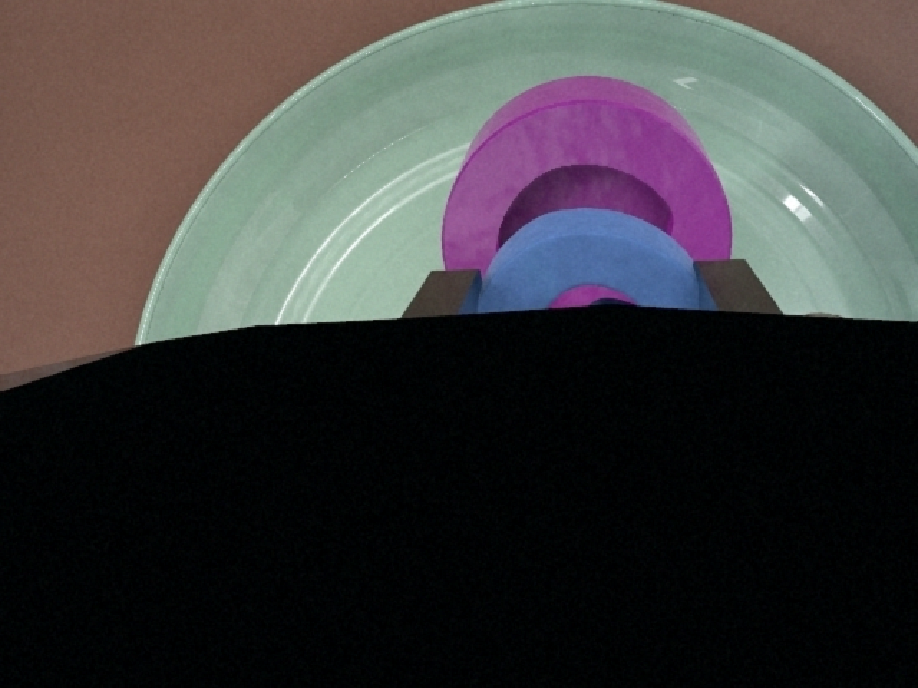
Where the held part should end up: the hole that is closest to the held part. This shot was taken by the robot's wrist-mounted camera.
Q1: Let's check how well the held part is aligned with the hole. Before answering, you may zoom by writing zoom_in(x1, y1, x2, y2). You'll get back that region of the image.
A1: zoom_in(320, 60, 760, 500)
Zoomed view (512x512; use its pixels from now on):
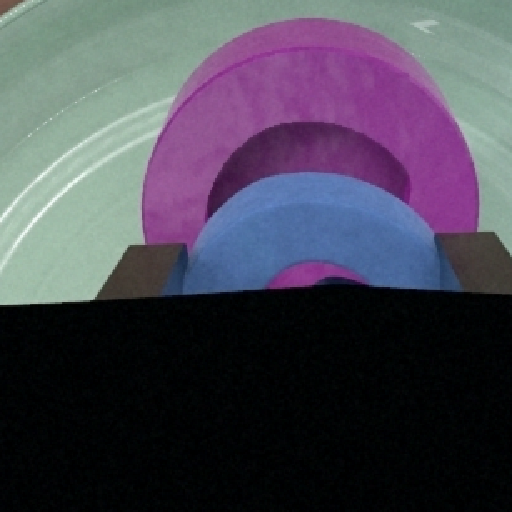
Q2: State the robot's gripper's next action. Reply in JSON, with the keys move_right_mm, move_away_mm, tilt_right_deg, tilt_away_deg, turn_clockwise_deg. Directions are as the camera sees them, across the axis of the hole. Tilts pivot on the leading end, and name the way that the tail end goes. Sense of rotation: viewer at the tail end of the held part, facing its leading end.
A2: {"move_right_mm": -0.1, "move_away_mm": 6.0, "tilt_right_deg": 0, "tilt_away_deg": 0, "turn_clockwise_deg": 0}
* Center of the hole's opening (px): (307, 216)
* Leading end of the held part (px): (310, 287)
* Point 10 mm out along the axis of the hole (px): (308, 236)
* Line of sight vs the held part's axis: 21 degrees
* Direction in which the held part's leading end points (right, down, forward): [0.10, -0.39, 0.92]
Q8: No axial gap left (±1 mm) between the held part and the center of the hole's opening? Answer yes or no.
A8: No
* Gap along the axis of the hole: 47.0 mm
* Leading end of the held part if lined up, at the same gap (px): (310, 331)
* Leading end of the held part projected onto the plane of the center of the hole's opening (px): (307, 180)
